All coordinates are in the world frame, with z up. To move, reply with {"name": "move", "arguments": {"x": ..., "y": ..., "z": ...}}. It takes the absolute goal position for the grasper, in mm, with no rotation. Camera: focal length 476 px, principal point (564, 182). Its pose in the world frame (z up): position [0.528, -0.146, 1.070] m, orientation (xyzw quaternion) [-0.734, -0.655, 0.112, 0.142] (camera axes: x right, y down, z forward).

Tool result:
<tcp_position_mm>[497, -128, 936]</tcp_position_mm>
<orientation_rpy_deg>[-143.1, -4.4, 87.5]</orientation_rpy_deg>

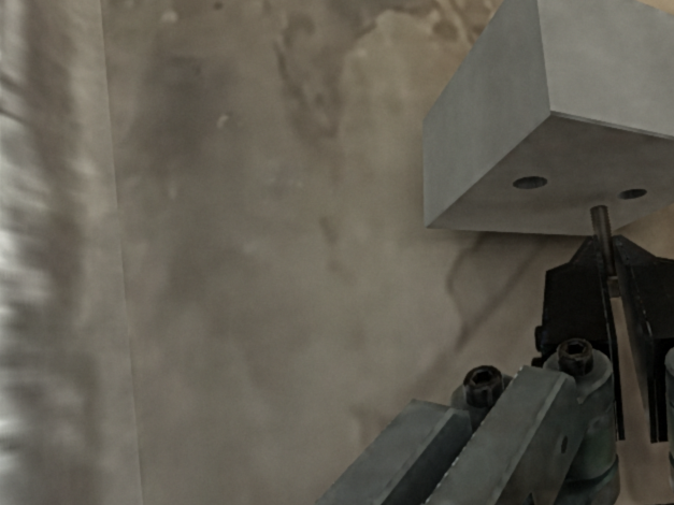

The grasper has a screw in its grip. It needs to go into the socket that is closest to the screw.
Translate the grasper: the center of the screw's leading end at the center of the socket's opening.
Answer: {"name": "move", "arguments": {"x": 494, "y": -118, "z": 935}}
